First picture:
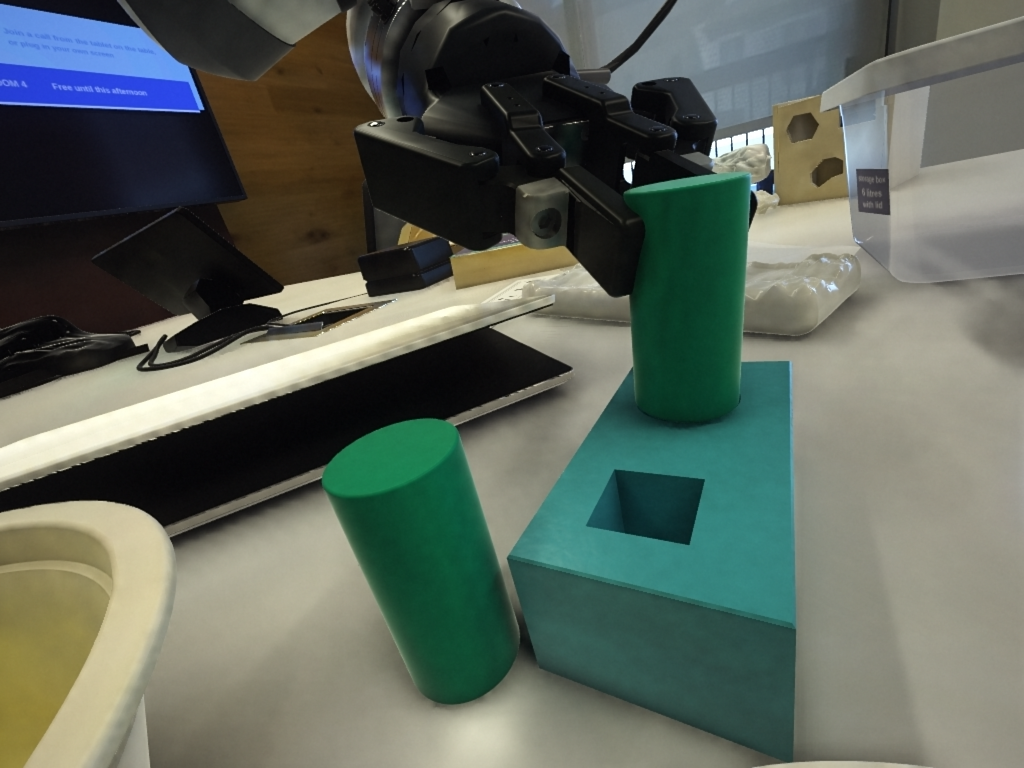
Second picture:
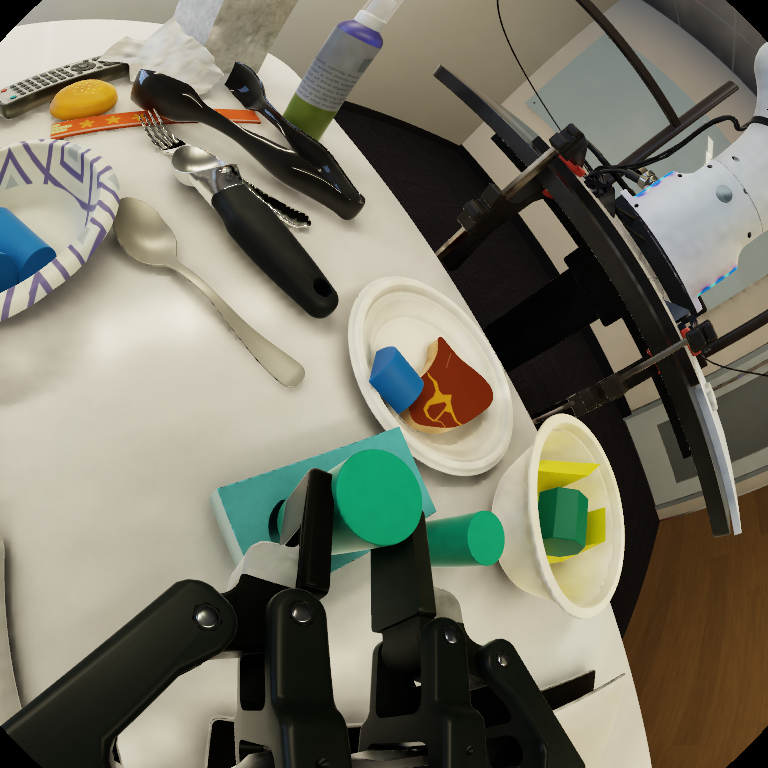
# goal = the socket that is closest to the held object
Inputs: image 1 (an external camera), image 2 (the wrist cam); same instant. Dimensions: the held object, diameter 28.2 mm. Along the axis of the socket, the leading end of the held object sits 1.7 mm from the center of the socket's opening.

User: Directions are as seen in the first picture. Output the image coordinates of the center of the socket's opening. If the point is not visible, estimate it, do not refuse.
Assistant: (686, 398)
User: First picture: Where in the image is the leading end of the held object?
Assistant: (685, 397)
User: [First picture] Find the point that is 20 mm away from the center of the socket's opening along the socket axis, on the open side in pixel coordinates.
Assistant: (680, 335)
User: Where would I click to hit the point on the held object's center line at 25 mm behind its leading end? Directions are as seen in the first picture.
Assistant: (684, 316)
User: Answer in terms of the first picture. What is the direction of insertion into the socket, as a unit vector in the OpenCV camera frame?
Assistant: [0.22, 0.90, 0.37]
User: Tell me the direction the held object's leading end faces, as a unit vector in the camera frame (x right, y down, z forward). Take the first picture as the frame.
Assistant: [0.16, 0.89, 0.42]
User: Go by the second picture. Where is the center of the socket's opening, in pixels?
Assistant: (302, 527)
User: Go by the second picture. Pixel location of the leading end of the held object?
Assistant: (309, 524)
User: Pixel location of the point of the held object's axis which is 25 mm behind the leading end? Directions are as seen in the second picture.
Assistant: (333, 515)
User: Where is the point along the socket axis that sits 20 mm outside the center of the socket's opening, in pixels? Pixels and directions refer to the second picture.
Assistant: (320, 525)
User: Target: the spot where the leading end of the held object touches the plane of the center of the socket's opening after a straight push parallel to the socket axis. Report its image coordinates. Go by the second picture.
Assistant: (308, 524)
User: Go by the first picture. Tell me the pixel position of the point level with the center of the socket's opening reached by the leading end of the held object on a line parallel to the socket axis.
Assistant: (685, 403)
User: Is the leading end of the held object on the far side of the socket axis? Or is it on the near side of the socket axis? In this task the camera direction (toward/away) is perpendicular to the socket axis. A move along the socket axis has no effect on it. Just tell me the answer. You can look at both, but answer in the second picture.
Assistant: far side
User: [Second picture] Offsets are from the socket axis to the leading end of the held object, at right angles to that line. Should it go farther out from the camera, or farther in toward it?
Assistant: Farther in toward the camera, 3 mm.
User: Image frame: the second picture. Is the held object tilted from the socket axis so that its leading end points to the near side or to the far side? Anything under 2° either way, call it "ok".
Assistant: ok
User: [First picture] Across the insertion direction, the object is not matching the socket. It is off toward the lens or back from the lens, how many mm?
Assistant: Toward the lens, 3 mm.
